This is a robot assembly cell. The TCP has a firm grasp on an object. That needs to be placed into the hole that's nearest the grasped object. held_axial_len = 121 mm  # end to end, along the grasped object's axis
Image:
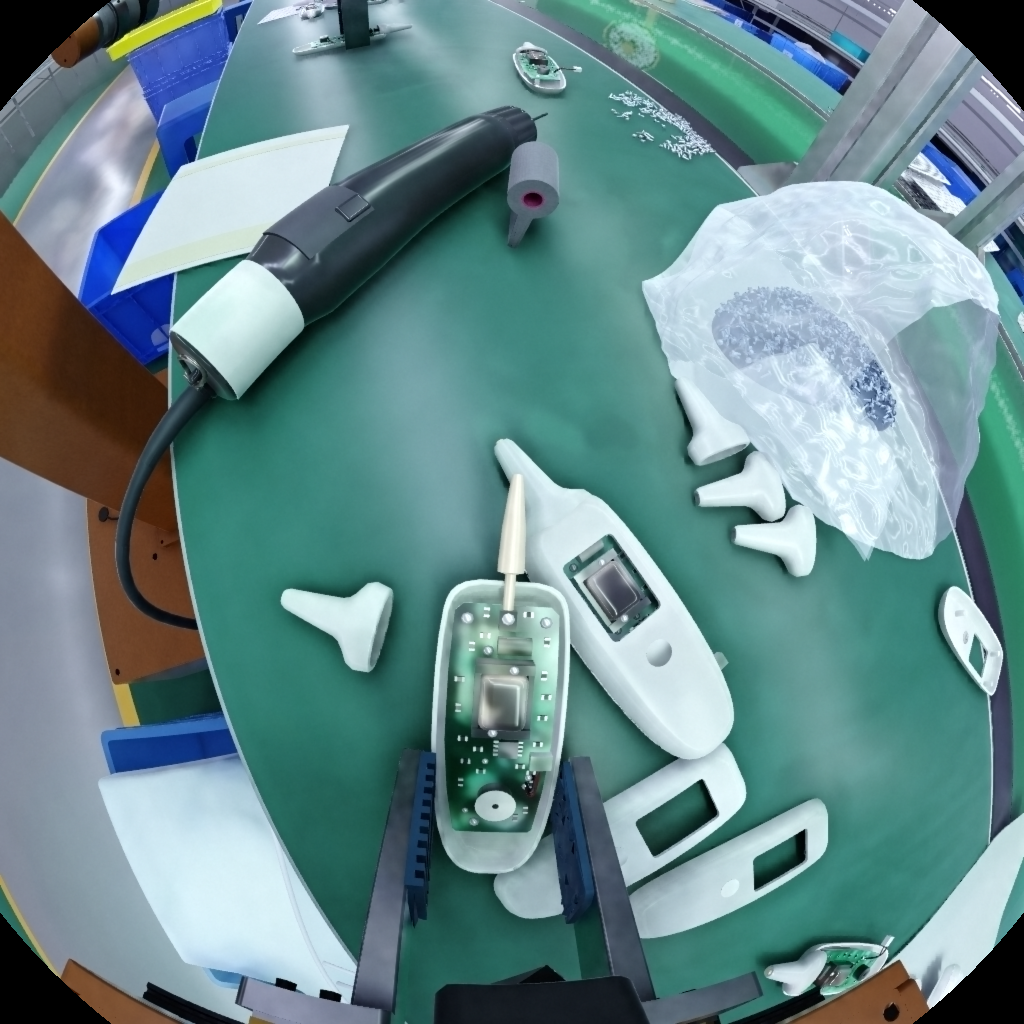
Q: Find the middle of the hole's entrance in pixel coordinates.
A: (533, 199)
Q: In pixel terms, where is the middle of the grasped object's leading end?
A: (517, 475)
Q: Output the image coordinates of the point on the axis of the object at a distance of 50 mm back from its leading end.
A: (503, 670)
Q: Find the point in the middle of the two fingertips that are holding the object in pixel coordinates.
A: (494, 782)
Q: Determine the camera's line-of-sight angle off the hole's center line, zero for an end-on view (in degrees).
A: 35 deg
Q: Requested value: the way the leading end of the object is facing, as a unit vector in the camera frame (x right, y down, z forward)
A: [0.07, -0.99, 0.07]
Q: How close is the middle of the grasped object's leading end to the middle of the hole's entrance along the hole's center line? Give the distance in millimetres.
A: 118.4 mm
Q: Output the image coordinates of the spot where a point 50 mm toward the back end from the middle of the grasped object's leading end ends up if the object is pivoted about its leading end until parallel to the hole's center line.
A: (506, 677)
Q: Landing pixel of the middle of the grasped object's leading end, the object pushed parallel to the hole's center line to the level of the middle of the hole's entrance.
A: (532, 192)
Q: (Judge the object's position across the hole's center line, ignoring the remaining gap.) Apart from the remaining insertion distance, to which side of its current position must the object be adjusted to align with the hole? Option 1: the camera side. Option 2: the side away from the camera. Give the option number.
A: 2
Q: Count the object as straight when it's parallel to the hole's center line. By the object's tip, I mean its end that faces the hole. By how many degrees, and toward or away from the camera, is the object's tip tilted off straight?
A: 11 degrees, toward the camera.
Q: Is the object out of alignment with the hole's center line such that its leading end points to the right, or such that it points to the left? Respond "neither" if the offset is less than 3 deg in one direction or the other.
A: neither
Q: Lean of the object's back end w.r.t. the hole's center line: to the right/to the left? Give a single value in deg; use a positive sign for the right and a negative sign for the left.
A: -1
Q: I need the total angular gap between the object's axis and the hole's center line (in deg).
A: 11 deg
